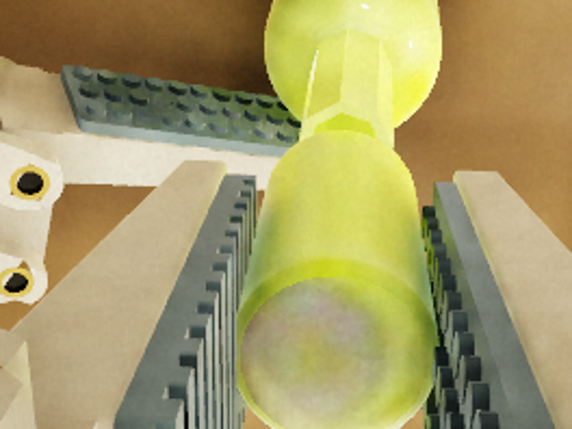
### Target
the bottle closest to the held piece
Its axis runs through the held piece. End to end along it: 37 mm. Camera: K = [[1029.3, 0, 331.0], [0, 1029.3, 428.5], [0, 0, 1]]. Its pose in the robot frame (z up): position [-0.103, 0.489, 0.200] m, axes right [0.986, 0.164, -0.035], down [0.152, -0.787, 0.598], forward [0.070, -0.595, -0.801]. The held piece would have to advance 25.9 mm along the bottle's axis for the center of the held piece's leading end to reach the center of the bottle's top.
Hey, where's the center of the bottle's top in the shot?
(344, 149)
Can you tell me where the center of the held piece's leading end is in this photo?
(340, 202)
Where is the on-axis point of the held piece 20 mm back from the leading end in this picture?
(337, 277)
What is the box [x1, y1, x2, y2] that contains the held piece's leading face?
[266, 127, 415, 271]
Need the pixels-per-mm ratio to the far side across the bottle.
7.2
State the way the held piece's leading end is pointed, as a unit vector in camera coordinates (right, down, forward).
[0.02, -0.54, 0.84]
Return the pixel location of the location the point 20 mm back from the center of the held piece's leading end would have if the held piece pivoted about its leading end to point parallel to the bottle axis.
(334, 291)
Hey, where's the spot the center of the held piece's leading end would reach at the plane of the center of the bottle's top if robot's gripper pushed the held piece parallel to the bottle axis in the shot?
(346, 119)
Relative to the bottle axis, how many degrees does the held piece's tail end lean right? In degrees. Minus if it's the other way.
0.5
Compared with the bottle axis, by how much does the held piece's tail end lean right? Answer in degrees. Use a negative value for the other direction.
0.5
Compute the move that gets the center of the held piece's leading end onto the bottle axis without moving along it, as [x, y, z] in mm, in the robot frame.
[0.5, -4.1, 0.0]
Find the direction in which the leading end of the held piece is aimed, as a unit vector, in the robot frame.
[0.00, -0.07, -1.00]
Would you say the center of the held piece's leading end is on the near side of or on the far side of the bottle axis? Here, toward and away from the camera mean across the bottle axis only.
near side
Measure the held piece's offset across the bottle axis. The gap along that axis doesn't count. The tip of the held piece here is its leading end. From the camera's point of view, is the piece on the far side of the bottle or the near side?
The near side
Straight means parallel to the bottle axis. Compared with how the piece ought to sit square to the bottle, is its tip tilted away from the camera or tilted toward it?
Away from the camera
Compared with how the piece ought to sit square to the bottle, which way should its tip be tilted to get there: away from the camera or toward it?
Toward it
